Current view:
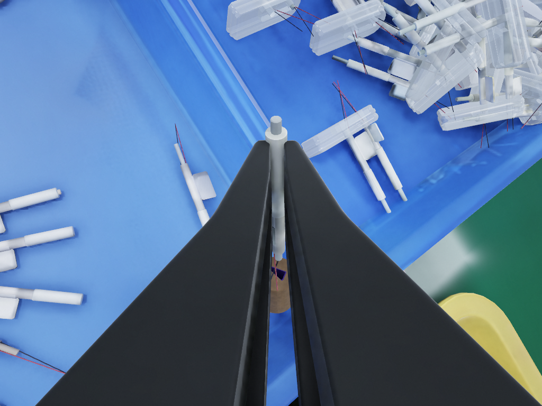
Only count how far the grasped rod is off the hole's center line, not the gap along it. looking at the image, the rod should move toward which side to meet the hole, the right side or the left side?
the right side
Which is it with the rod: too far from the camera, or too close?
Too close to the camera, 8 mm.
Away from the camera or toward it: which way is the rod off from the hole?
toward
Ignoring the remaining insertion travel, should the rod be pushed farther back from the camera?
Yes.
